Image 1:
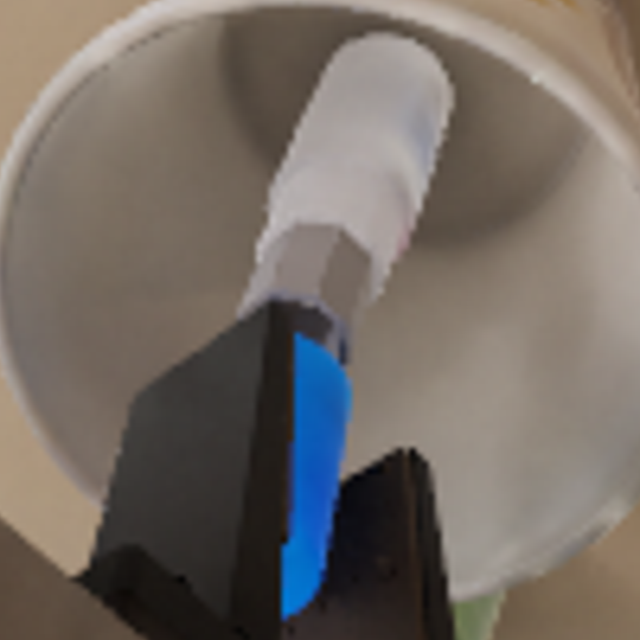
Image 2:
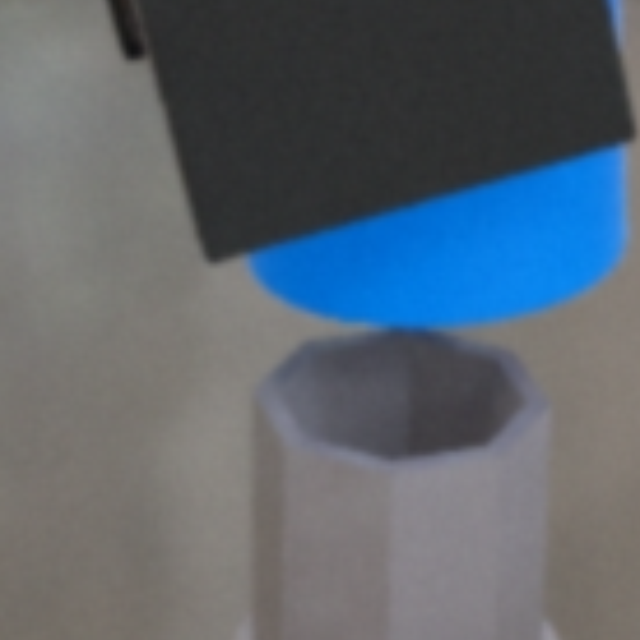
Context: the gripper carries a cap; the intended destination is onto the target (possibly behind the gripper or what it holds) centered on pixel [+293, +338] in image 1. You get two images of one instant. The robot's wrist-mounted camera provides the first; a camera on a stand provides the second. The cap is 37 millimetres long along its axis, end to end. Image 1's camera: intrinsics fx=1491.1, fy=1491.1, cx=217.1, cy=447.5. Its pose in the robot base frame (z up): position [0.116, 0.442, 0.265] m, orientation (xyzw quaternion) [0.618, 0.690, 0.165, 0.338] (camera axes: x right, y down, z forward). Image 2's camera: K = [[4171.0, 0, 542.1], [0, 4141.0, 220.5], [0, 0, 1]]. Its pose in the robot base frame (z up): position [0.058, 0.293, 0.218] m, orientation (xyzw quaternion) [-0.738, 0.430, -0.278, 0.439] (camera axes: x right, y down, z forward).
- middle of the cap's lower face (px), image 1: x=274, y=391
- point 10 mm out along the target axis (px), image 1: x=277, y=377
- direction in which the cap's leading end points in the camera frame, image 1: [0.18, -0.67, 0.72]
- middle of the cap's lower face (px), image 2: x=437, y=246
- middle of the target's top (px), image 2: x=401, y=396
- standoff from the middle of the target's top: 10 mm
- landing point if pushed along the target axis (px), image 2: x=434, y=378
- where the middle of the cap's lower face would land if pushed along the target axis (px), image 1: x=288, y=353

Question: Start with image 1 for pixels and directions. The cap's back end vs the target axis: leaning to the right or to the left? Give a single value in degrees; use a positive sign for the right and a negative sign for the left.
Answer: 5.0

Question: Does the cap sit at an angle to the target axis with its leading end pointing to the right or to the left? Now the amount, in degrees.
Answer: left, 5.0 deg

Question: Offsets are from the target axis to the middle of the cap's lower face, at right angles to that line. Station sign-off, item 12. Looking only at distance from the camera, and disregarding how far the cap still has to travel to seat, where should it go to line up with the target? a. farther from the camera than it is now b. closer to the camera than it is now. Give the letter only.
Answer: b

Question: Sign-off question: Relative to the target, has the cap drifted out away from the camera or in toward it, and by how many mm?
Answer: Out away from the camera, 3 mm

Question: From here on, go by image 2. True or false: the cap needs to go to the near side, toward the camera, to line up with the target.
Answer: True
